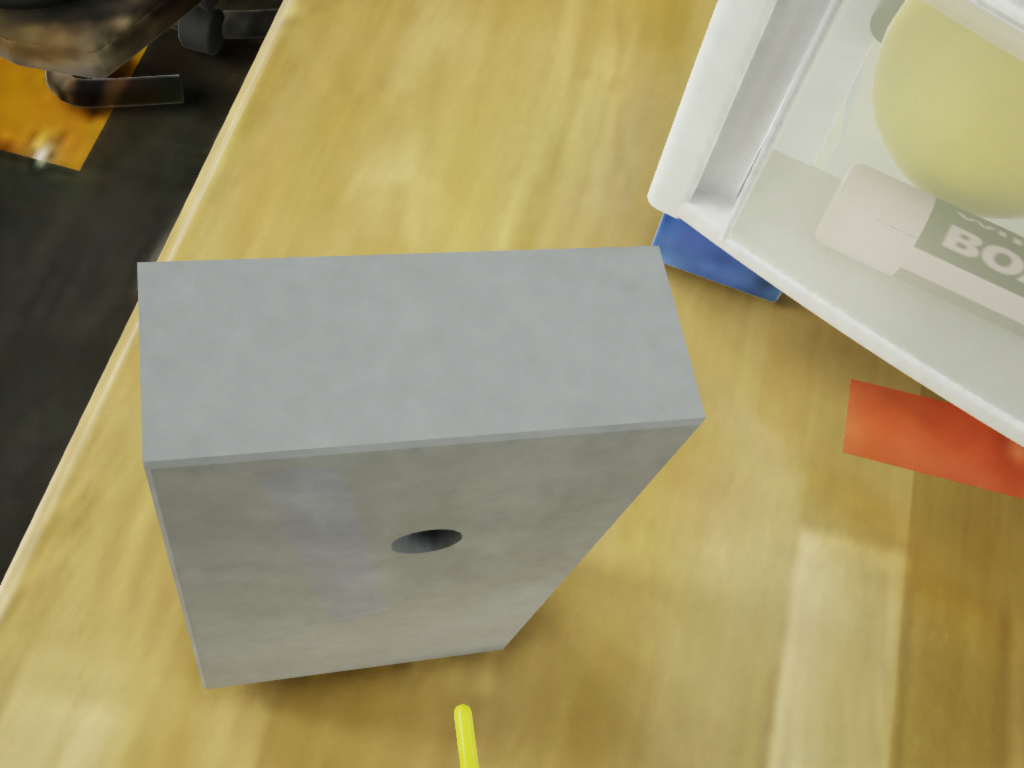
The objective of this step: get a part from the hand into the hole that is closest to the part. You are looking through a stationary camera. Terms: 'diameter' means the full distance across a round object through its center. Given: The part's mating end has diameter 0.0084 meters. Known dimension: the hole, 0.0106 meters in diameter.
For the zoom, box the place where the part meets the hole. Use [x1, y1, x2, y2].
[270, 398, 640, 768]
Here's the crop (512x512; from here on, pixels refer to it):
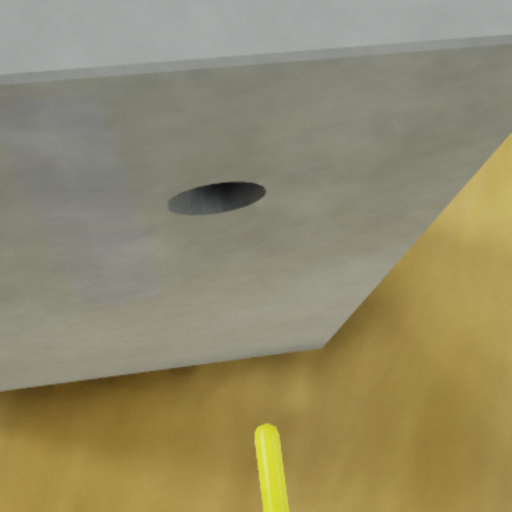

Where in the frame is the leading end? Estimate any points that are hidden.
(265, 423)

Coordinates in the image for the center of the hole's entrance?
(216, 198)

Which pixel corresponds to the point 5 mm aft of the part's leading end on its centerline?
(271, 475)

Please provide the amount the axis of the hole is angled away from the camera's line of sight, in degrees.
73

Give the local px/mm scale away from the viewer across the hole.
2.8

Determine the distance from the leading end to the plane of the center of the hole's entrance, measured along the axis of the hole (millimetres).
22.8

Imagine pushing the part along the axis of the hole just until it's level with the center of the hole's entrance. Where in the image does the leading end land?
(233, 207)

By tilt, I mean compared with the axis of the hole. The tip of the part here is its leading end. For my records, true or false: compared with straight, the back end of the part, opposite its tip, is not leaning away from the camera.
False

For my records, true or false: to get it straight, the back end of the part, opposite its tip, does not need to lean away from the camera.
True

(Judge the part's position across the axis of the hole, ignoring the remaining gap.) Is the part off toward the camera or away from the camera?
away from the camera

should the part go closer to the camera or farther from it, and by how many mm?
closer to the camera, 4.2 mm
